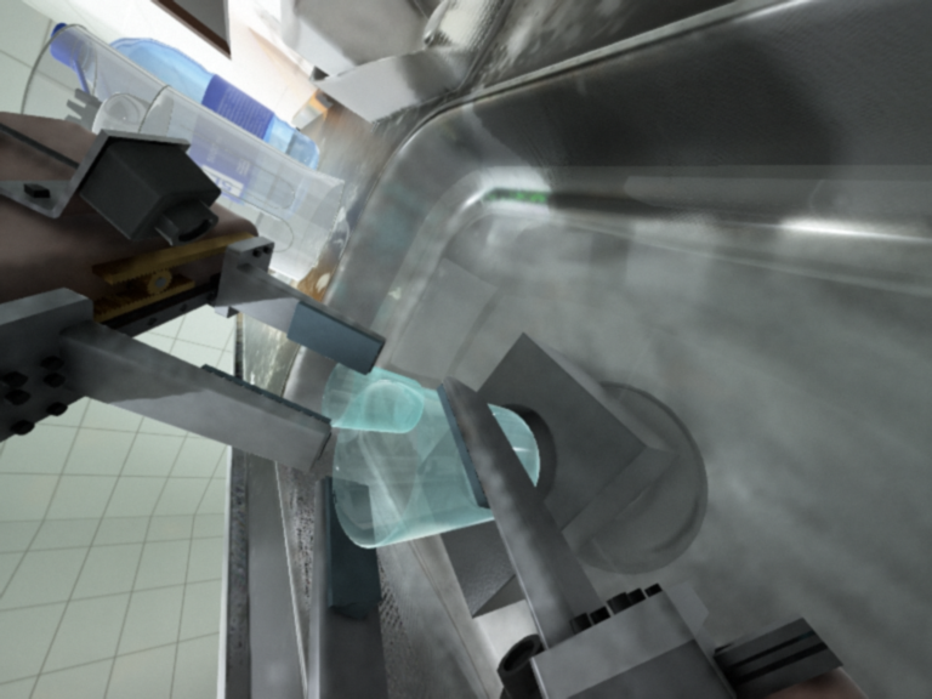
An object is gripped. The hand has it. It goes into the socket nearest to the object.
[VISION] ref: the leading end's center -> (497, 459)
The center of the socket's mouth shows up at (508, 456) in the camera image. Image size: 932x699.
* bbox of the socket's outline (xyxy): [470, 403, 556, 516]
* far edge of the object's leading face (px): (461, 455)
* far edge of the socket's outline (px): (470, 452)
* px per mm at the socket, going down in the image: 2.1
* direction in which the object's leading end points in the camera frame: [0.69, 0.25, 0.68]
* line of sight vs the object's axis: 38°
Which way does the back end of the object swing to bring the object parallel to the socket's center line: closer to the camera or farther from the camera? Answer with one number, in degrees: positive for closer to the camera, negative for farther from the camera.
-1
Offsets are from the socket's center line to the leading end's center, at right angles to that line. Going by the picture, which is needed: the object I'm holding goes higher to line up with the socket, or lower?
higher
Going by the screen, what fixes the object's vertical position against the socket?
Bring it higher
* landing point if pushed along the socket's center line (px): (502, 460)
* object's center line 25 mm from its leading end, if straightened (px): (461, 455)
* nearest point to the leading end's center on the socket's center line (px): (503, 456)
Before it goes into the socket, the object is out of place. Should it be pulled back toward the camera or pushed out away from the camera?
Pulled back
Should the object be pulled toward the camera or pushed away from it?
pulled
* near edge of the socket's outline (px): (556, 461)
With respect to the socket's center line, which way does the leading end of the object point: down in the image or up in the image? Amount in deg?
3° up
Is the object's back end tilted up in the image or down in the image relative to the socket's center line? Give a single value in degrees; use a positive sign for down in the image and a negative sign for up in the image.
3
